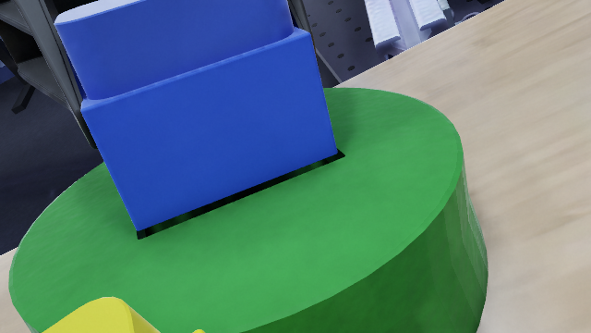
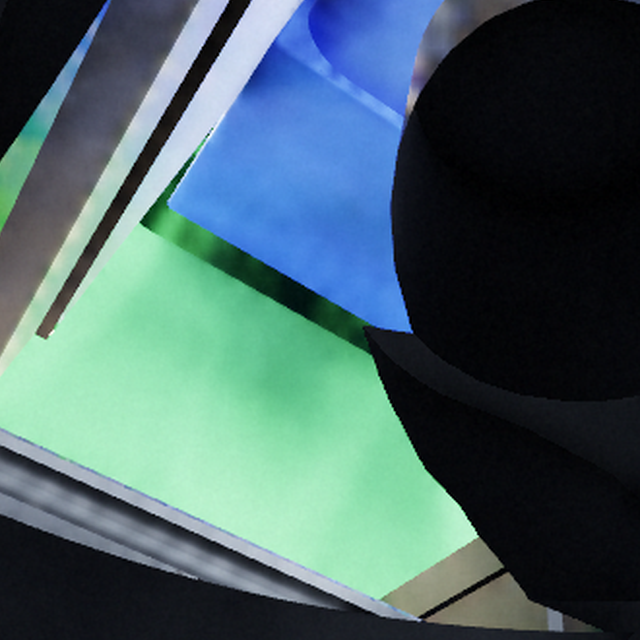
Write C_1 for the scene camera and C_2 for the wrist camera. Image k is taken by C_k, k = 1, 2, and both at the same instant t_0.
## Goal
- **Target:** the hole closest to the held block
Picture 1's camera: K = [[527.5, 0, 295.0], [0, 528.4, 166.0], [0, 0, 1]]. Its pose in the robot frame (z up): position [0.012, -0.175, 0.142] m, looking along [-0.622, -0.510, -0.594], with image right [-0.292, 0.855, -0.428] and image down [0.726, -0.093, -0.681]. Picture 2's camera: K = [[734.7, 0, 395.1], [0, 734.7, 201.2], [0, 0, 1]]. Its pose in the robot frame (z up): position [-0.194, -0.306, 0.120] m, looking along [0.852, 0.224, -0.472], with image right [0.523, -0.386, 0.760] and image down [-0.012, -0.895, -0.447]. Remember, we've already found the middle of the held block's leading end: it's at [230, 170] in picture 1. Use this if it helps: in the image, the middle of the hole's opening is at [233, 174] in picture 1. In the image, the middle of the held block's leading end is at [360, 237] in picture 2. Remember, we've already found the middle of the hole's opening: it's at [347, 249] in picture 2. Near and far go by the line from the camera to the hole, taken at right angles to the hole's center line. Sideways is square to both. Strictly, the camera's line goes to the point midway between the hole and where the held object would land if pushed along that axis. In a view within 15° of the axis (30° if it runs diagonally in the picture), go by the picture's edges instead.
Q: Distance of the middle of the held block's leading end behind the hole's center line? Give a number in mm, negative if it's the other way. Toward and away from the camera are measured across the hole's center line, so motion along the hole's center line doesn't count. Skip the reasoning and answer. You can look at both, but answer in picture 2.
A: 1.8

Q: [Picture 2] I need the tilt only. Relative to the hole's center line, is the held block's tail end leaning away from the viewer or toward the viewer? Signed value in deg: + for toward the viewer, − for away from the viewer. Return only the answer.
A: -1

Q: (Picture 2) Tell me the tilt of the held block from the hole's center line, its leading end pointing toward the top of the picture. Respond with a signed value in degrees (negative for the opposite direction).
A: -1

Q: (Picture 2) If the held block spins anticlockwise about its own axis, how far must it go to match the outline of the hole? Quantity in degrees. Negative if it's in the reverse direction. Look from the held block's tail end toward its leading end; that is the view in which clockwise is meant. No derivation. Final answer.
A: 0
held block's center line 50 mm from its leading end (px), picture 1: [176, 16]
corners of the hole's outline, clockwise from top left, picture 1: [131, 191], [307, 123], [346, 156], [137, 240]
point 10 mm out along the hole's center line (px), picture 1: [223, 147]
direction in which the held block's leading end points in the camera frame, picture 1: [0.24, 0.85, 0.46]
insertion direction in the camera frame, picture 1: [0.25, 0.86, 0.45]
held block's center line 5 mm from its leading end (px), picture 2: [374, 223]
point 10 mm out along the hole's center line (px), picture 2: [376, 222]
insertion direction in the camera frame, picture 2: [-0.55, 0.51, 0.66]
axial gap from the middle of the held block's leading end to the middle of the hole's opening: 2.6 mm
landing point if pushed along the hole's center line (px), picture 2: [352, 244]
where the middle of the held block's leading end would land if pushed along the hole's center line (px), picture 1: [232, 177]
